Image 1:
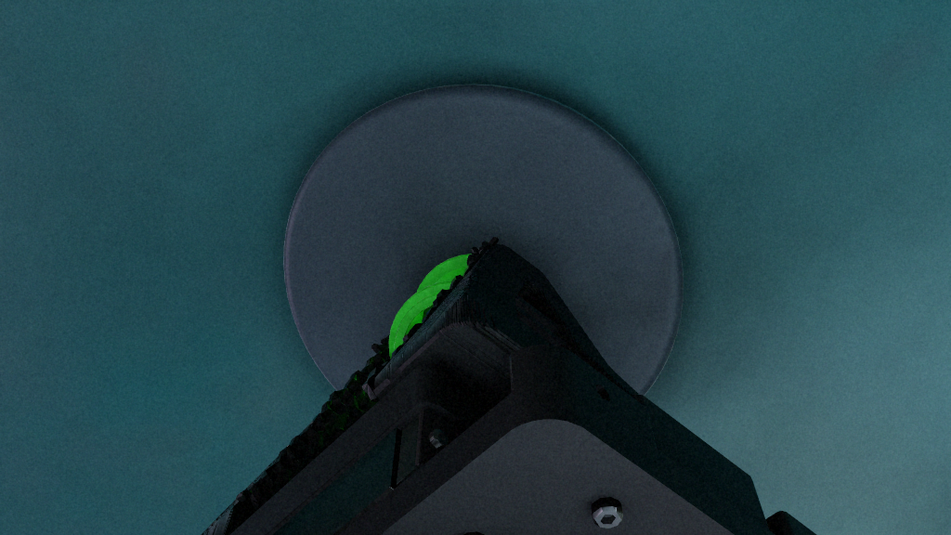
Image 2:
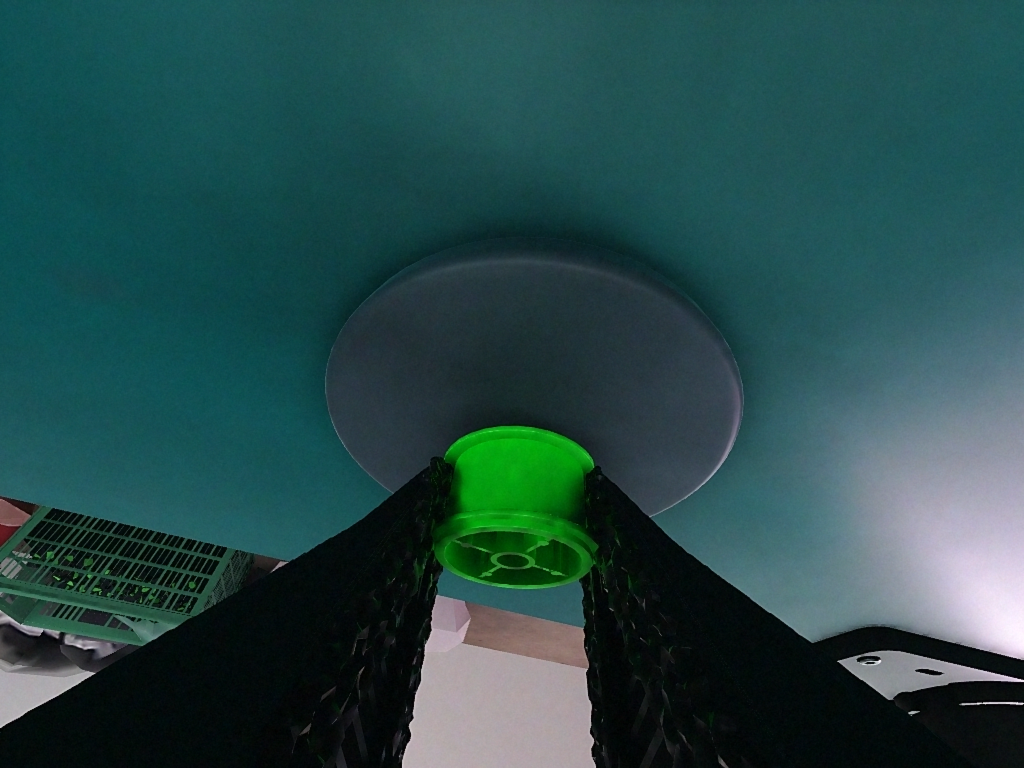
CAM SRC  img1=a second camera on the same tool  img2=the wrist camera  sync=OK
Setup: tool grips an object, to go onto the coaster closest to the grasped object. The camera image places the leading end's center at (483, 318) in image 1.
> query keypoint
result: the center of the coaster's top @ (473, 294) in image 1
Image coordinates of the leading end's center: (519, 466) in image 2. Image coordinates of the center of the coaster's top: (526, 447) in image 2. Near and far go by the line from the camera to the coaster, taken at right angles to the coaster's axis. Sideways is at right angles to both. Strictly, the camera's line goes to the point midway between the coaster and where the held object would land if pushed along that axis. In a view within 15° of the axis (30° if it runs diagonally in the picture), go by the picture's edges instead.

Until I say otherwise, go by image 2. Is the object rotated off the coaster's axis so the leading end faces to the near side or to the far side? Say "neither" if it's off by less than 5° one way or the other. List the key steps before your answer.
Leading end at (519, 466)
20 mm back along its center line: (513, 552)
If it were straight, that would be at (512, 550)
The difference has a component of 2.5 px to the far side
At about 2.29 px/mm, that's 2.5 / 2.29 = 1.1 mm
Its tail end leans asin(1.1 / 20) = 3° that way, so its leading end points to the near side
=> neither
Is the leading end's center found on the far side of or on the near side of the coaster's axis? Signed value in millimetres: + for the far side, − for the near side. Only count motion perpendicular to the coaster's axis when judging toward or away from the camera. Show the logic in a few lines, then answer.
Image 2: leading end at (519, 466), coaster at (526, 447)
Image 1: leading end at (483, 318), coaster at (473, 294)
Let g be the gap along the axis, d the offset away from image 2's camera, and s the offset to the right in image 2
s ≈ -1.3 mm
In image 2 it looks 4.3 mm out along the axis: 0.79 g + 0.61 d = 4.3
In image 1 it looks 4.7 mm across the axis (right is positive): -0.94 d - 0.34 s = 4.7
Solving: g = 8.9 mm, d = -4.5 mm
=> -4.5
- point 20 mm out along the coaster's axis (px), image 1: (457, 329)
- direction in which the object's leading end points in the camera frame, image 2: [0.07, -0.73, 0.68]
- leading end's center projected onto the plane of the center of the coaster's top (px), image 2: (521, 435)
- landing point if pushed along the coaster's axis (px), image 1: (489, 303)
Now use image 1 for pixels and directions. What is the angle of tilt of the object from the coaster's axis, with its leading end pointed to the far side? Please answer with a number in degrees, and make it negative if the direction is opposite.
1
